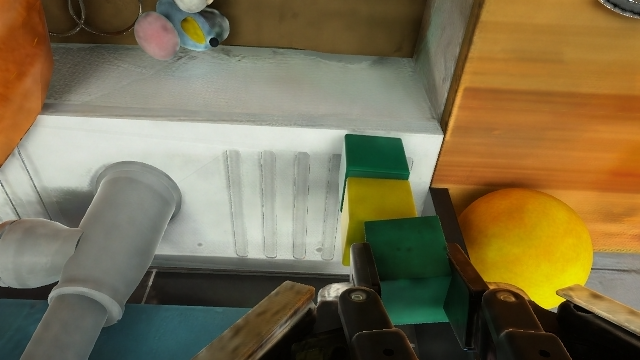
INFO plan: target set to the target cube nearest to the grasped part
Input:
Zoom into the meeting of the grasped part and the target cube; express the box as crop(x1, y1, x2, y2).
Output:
crop(280, 120, 500, 340)
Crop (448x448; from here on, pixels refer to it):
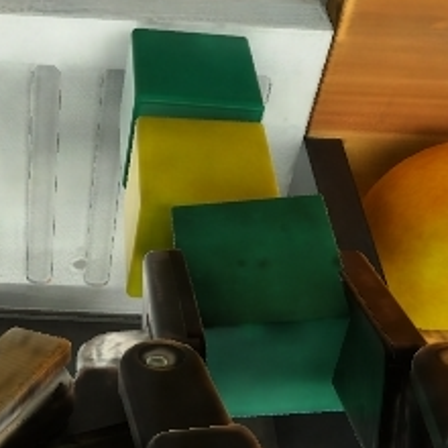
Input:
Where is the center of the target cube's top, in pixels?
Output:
(201, 260)
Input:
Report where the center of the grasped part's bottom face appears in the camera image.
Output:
(246, 248)
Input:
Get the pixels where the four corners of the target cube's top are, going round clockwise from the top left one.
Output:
(140, 208), (285, 215), (256, 307), (126, 300)
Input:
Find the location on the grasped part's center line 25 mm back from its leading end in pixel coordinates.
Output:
(265, 352)
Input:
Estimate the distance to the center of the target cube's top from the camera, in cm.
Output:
18.9 cm
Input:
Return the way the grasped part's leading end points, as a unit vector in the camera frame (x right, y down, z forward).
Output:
[0.01, -0.65, 0.76]
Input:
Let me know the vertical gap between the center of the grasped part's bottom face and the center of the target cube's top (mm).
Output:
1.7 mm
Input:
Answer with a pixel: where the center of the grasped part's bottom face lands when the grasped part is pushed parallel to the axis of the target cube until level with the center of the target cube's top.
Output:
(245, 242)
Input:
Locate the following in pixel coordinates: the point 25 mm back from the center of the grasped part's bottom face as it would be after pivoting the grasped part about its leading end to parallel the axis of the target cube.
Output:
(265, 352)
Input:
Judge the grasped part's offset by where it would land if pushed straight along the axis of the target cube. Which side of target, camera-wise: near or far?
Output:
Near.
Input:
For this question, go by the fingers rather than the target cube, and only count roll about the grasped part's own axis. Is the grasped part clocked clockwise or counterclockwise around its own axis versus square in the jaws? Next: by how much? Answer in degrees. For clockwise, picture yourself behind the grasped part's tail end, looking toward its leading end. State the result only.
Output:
Counterclockwise, 7°
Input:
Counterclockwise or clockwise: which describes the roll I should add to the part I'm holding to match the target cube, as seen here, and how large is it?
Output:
Clockwise, 11°.
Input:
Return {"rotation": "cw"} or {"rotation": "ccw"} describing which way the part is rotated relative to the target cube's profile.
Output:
{"rotation": "ccw"}
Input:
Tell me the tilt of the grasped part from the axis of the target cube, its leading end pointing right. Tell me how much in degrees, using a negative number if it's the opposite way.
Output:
0
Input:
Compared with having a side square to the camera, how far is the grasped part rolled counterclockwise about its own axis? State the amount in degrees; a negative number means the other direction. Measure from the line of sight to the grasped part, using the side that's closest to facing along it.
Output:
-6
